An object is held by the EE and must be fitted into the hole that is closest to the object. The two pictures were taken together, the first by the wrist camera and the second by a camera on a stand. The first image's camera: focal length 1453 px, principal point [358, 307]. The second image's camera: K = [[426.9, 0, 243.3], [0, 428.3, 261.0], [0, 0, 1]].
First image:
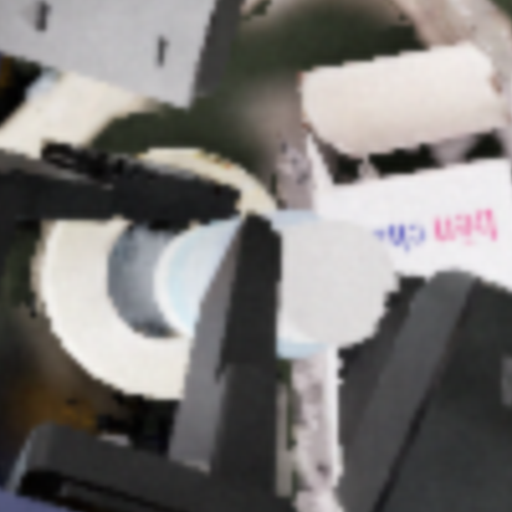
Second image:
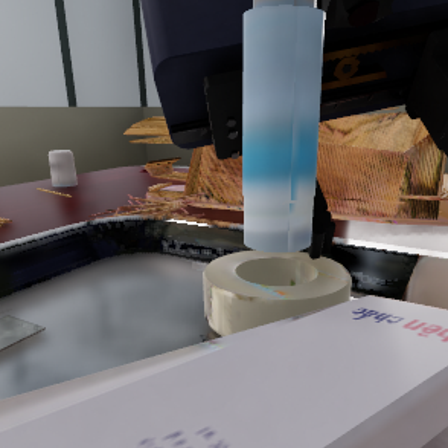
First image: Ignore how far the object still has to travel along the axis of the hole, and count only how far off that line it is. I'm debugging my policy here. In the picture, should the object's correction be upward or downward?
Upward
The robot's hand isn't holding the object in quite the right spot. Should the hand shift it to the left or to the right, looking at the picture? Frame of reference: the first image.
It should shift it to the left.
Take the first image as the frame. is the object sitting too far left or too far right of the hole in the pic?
too far right
